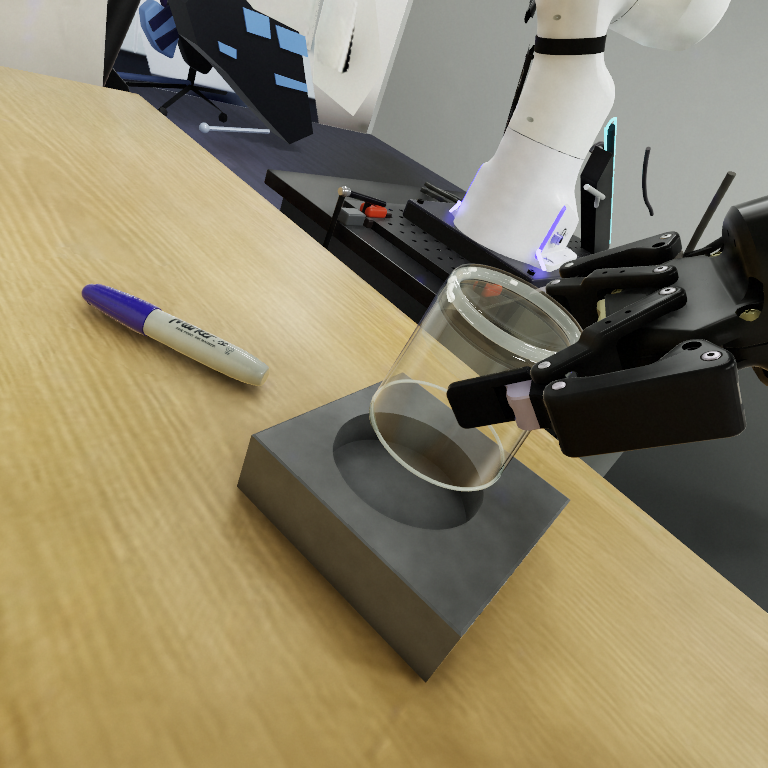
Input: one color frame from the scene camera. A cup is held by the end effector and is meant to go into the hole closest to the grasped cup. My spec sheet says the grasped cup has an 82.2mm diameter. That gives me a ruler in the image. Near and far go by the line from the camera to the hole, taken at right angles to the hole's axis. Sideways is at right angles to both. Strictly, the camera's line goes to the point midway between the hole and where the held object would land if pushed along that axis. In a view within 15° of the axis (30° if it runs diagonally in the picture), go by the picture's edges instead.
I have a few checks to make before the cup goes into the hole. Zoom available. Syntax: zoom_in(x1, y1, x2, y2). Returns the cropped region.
zoom_in(240, 160, 610, 530)
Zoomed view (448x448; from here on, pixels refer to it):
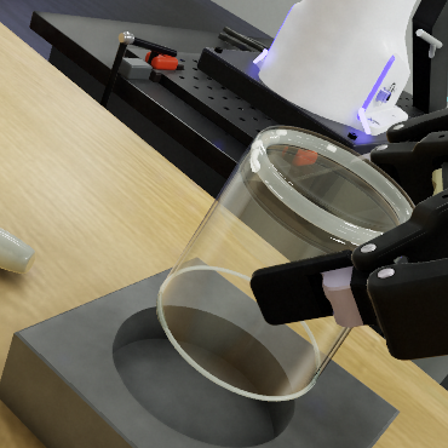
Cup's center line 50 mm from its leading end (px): [292, 249]
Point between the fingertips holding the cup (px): [258, 251]
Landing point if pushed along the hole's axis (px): [227, 352]
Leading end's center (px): [238, 330]
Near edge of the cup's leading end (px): [211, 384]

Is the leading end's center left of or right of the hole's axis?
Right

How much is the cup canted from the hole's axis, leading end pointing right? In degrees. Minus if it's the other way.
-4

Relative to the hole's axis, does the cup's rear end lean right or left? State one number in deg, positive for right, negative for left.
4

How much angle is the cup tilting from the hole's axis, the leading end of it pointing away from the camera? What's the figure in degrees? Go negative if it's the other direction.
2

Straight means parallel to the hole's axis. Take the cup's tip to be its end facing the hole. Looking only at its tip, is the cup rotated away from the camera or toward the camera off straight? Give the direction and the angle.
Away from the camera, 2°

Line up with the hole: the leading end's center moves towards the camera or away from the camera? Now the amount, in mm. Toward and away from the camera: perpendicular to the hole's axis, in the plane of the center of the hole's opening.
Towards, 19.0 mm

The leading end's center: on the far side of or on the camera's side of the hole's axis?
Far side
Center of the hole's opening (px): [205, 369]
